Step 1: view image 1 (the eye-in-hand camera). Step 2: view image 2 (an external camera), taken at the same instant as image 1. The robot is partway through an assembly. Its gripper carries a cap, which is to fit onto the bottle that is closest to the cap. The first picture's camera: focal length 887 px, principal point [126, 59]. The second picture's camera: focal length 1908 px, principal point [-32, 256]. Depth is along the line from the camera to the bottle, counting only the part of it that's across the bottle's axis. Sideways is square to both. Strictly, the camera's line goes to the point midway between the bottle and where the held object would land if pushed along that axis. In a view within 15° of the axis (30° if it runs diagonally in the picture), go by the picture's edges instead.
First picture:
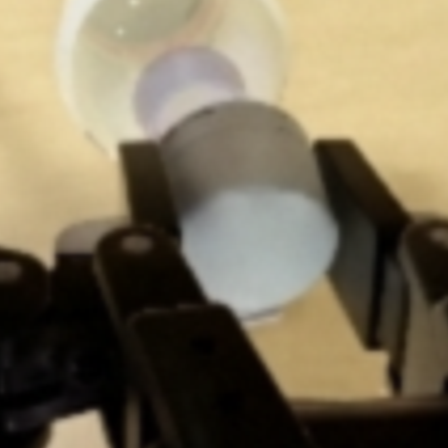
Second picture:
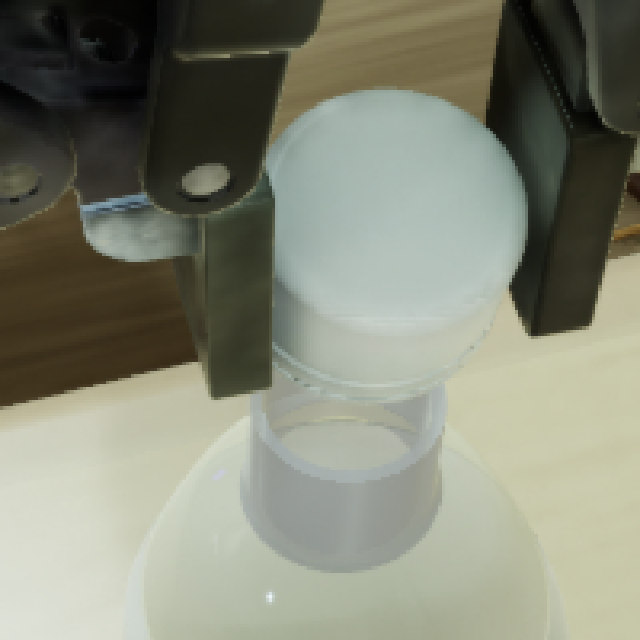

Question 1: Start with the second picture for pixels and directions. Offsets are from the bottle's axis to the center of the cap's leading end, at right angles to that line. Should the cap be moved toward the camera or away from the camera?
toward the camera
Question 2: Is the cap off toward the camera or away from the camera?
away from the camera
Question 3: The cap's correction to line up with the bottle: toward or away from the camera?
Toward
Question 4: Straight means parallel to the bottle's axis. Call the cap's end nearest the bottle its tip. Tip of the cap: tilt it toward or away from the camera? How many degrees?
Toward, 15°
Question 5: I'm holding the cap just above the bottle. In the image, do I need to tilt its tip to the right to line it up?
Yes
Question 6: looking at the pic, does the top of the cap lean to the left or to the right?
right
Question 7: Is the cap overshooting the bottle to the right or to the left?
right
